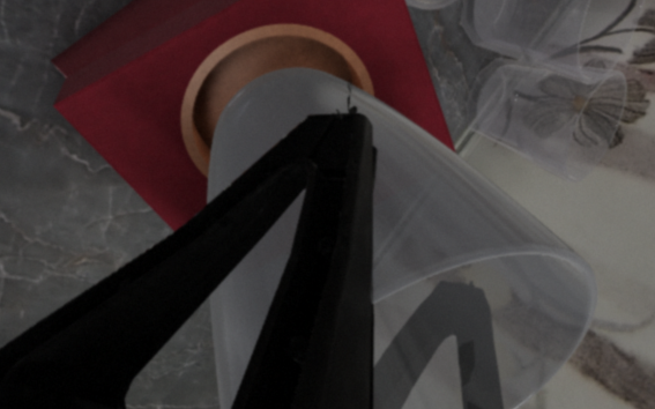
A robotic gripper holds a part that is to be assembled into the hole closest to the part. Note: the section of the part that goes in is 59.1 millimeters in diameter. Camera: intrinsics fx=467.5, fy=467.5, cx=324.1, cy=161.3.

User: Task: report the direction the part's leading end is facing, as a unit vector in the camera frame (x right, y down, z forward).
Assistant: [-0.34, -0.56, 0.76]
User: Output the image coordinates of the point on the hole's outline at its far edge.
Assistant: x=309, y=185
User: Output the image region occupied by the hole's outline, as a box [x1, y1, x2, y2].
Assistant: [192, 35, 365, 192]
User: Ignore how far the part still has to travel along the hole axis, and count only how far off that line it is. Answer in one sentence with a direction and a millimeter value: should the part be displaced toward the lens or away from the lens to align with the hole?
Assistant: It should be displaced 0.8 mm toward the lens.
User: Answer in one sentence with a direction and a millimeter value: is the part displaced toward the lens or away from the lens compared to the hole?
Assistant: It is displaced 0.8 mm away from the lens.
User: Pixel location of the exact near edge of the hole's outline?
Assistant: x=250, y=41
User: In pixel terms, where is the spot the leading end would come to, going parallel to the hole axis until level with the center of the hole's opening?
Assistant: x=283, y=123
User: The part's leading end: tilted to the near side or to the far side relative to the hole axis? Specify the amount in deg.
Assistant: Near side, 4°
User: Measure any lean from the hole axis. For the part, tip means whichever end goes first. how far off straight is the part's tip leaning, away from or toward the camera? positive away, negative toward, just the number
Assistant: -4°
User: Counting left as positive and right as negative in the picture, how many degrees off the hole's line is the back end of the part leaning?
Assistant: -4°
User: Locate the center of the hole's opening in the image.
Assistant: x=282, y=121
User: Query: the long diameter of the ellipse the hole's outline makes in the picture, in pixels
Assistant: 176 px
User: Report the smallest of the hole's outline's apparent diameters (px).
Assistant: 154 px
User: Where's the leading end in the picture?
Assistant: x=288, y=134
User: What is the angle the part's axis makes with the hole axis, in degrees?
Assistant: 6°
